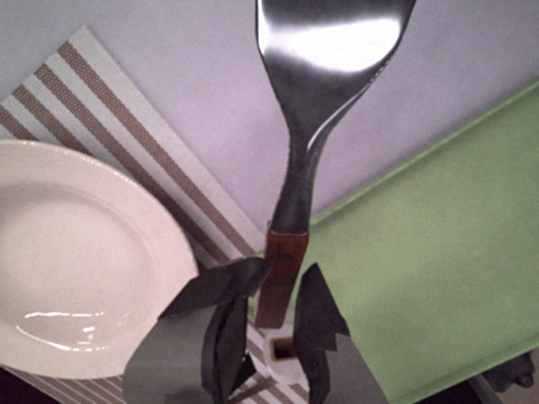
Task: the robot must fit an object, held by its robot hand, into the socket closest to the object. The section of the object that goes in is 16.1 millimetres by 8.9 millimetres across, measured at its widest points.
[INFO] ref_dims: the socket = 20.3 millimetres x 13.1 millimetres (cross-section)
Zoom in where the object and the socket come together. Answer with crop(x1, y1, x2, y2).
crop(200, 250, 340, 390)
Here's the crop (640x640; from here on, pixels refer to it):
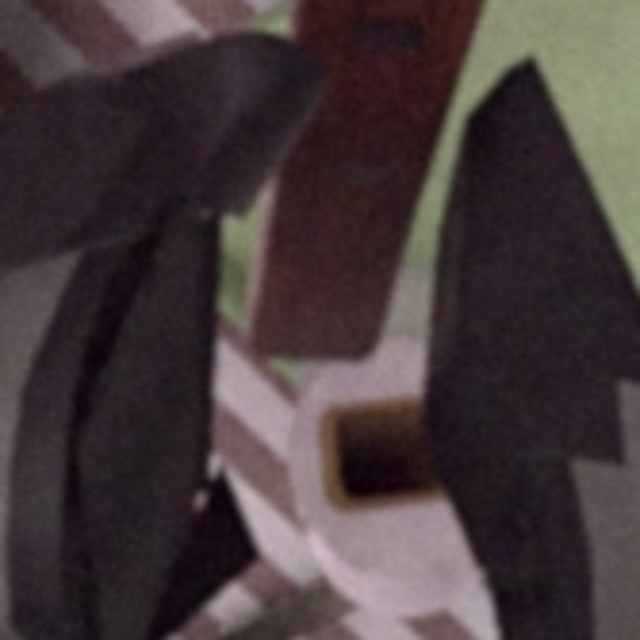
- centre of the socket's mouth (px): (398, 450)
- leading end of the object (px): (311, 329)
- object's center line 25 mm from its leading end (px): (325, 261)
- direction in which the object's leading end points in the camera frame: [-0.07, 0.61, 0.79]
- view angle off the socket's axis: 14°
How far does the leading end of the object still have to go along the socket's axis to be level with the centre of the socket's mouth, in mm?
Unclear when looking along the axis: about 56 to 82 mm. A side view would help.
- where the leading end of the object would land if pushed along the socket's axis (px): (339, 469)
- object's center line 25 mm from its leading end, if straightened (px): (295, 251)
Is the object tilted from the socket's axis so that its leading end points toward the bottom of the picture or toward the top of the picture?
up
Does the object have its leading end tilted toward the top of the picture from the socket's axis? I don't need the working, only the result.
yes
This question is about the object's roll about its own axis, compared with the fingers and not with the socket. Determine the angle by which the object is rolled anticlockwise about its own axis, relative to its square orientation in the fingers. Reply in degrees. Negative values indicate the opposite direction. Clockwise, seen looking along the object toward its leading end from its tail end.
2
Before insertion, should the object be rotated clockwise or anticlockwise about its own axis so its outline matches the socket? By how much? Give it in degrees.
6° anticlockwise
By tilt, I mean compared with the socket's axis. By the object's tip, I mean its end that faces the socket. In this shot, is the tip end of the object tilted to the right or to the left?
It's tilted to the left.
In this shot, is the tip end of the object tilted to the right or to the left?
It's tilted to the left.
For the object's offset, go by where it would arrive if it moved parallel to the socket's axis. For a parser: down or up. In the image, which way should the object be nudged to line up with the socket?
up
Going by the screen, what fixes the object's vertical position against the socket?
Bring it higher
